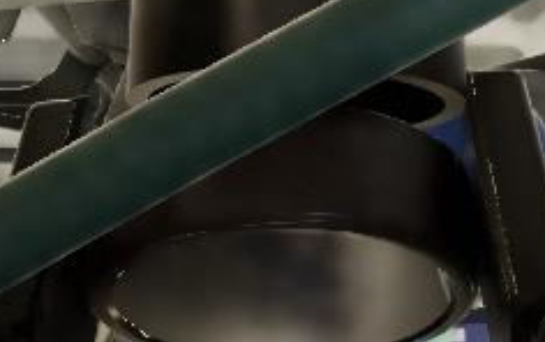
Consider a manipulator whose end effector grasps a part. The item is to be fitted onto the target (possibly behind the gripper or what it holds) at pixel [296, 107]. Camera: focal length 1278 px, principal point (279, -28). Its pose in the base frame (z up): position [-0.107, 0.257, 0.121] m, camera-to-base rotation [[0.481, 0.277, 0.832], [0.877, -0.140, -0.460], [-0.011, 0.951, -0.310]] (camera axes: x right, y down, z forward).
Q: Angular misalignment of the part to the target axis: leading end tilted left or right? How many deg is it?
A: 1° left
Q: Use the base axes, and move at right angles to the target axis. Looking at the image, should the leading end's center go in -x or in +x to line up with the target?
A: -x
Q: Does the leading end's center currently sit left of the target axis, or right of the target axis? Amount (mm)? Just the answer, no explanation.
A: 1.7 mm left
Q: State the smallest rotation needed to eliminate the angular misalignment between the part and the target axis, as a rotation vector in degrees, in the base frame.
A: [9, 15, 0]
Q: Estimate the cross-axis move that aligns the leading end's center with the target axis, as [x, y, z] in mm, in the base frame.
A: [-4.4, 4.4, 0.0]
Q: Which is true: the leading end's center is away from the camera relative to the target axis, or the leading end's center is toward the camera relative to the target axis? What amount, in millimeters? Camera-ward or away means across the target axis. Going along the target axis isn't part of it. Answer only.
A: 6.0 mm away
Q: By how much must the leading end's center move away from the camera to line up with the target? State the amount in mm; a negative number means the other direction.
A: -6.0
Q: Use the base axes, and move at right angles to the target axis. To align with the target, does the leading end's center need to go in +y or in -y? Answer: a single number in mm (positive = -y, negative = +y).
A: -4.4
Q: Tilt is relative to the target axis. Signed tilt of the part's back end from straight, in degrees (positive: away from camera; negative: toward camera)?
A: -18°
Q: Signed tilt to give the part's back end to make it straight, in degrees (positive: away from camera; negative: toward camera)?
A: +18°
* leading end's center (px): (280, 193)
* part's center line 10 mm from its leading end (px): (281, 272)
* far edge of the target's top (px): (295, 139)
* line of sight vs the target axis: 78°
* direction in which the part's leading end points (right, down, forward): [-0.01, -0.81, 0.59]
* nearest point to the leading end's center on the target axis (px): (295, 186)
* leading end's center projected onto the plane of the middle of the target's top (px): (281, 117)
